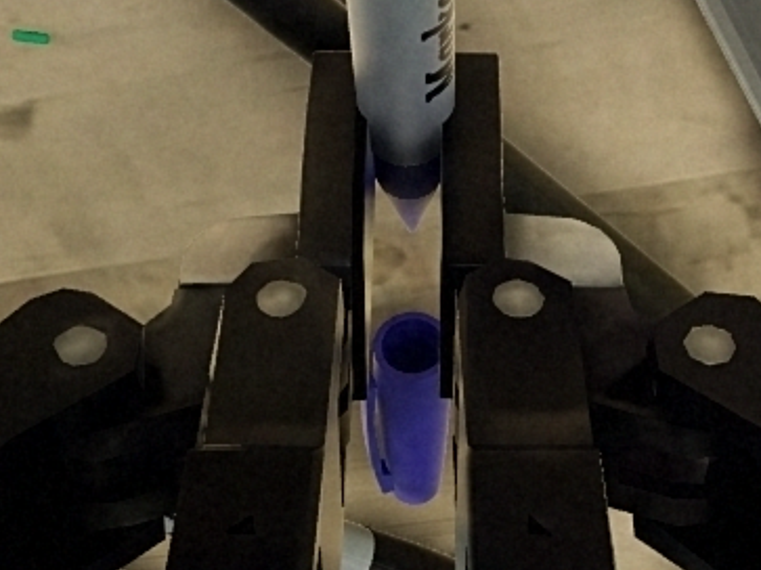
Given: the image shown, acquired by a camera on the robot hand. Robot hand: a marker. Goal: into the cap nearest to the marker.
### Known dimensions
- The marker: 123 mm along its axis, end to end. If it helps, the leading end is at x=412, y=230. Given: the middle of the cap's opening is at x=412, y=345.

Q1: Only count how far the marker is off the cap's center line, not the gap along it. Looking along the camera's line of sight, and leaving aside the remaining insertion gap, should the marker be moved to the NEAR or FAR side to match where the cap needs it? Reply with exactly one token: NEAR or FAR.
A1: NEAR
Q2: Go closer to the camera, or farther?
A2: Closer.
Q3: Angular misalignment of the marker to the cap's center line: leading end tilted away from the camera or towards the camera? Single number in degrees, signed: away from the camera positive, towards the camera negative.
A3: 10
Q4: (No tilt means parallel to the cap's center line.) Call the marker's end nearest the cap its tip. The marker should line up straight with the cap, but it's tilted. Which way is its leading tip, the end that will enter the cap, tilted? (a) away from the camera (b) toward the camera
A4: a
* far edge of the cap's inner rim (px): x=412, y=318
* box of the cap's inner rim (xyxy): [381, 318, 443, 373]
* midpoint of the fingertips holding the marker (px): x=408, y=115
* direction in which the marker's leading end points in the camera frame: [-0.06, 0.42, 0.90]
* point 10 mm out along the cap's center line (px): x=411, y=312
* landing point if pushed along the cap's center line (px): x=414, y=334
